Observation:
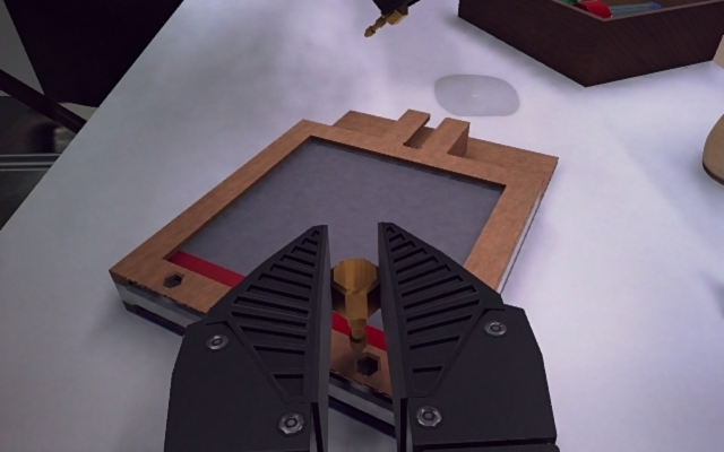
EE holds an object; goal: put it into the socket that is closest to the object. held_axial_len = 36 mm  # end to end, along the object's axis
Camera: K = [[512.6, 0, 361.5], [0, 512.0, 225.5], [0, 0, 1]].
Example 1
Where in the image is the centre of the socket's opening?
[367, 364]
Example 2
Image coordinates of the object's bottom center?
[358, 350]
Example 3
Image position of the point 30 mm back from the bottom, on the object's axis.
[355, 288]
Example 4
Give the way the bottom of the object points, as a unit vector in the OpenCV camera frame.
[0.03, 0.78, 0.63]
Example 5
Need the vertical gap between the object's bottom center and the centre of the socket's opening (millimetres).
2.2 mm
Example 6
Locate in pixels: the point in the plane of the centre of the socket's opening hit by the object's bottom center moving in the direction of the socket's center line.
[358, 354]
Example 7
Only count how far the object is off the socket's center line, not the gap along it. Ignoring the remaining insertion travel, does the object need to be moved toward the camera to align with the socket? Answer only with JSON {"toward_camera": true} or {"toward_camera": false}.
{"toward_camera": true}
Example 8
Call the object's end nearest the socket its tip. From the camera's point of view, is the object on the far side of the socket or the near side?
The far side
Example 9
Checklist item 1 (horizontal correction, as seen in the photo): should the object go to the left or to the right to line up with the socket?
Right
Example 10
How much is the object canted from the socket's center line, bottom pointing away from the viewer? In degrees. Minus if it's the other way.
0
